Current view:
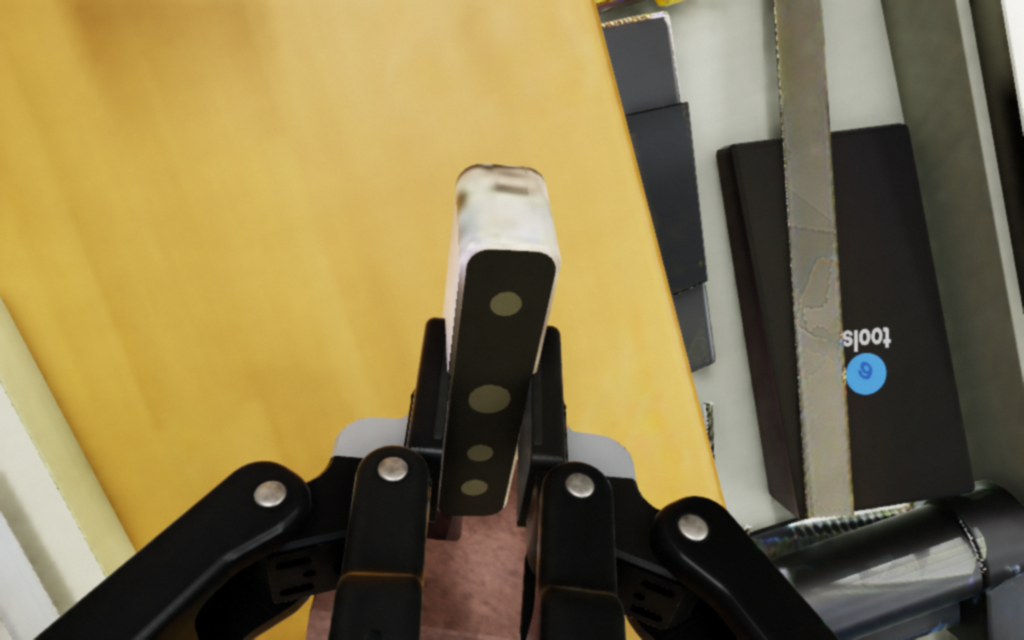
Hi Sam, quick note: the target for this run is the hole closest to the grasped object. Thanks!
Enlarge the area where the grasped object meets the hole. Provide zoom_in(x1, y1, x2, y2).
zoom_in(160, 100, 700, 640)
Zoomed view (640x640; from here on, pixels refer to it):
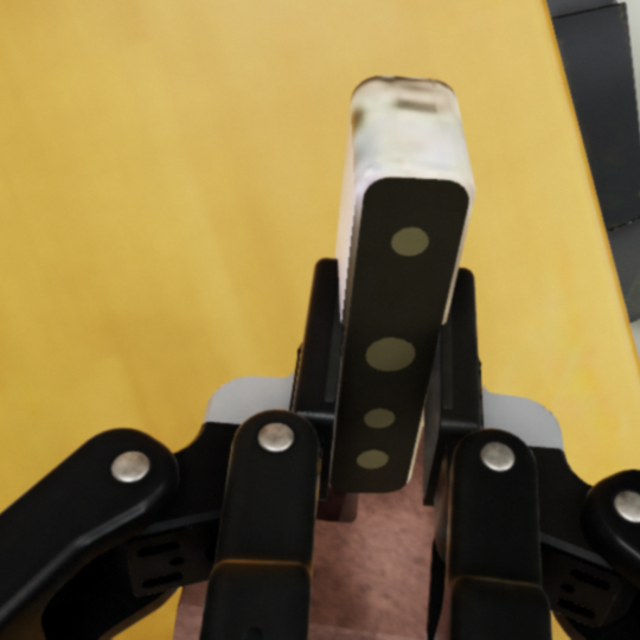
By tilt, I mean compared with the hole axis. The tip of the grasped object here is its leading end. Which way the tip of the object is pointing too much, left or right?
It points too much to the right.
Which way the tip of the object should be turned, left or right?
It should be turned to the left.
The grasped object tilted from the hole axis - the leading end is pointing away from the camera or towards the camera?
away
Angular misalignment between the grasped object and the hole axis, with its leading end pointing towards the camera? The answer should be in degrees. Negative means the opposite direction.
-9
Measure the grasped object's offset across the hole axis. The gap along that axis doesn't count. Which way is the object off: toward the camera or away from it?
Toward the camera, 4.9 mm.
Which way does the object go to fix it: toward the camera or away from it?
Away from the camera, 4.9 mm.
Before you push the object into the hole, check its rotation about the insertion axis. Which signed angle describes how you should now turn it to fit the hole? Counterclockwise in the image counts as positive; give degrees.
-7°
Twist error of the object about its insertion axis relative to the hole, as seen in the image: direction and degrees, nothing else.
counterclockwise 7°
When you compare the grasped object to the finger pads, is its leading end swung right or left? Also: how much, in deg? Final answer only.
left, 1°
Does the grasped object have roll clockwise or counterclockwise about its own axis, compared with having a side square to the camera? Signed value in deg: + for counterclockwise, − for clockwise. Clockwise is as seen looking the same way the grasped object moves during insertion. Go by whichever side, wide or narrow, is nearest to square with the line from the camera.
10
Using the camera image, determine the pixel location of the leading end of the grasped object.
[363, 444]
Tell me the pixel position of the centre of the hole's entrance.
[319, 472]
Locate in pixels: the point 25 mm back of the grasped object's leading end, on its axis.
[375, 366]
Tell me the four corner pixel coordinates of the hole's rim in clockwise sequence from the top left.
[286, 424], [362, 437], [356, 525], [270, 512]
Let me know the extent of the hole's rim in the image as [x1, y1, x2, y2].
[270, 424, 362, 525]
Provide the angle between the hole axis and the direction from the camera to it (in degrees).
42°
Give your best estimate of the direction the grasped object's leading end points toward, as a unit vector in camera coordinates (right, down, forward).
[-0.13, 0.73, 0.67]
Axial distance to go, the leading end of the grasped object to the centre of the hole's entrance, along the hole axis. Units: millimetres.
16.9 mm
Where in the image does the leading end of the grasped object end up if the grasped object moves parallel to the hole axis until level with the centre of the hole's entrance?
[347, 497]
